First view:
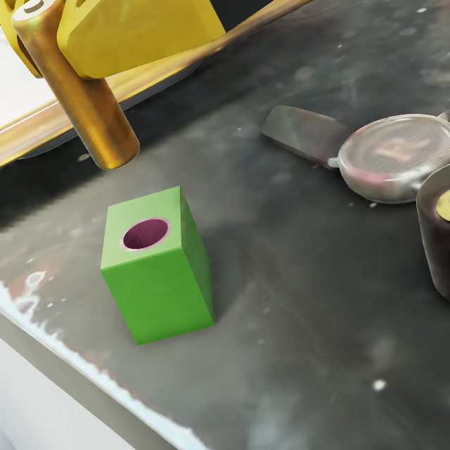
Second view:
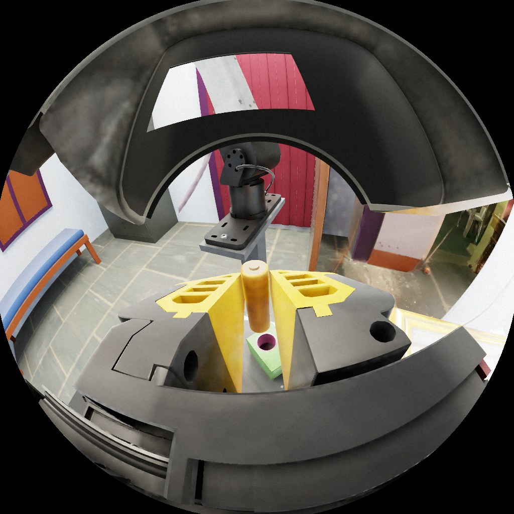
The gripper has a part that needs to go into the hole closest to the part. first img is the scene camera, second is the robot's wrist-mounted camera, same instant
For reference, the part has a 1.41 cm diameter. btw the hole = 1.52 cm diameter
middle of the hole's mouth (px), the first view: (145, 233)
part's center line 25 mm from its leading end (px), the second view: (257, 300)
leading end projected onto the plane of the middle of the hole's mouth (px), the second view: (262, 342)
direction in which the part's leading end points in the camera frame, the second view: [0.07, 0.84, 0.54]
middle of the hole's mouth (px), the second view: (266, 341)
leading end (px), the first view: (118, 155)

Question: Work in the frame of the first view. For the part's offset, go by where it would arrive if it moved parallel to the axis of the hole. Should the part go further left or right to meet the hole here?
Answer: left
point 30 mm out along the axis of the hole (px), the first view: (110, 155)
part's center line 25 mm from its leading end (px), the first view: (79, 85)
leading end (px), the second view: (260, 325)
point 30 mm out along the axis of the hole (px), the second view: (265, 325)

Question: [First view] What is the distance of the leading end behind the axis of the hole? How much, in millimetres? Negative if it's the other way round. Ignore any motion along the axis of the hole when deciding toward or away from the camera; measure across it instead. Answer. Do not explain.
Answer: -2.8

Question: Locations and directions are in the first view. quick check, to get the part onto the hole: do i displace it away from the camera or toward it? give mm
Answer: away from the camera, 2.8 mm
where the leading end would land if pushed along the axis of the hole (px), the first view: (153, 235)
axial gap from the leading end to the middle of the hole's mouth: 30.5 mm

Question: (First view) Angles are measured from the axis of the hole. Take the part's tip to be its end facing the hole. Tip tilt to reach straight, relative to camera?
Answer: 5° toward the camera.

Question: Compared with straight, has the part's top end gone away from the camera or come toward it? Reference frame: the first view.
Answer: Toward
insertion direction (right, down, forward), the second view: [0.07, 0.76, 0.65]

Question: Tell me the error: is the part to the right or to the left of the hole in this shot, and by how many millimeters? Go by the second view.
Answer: To the left, 3.6 millimeters

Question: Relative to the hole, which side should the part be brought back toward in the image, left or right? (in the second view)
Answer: Right
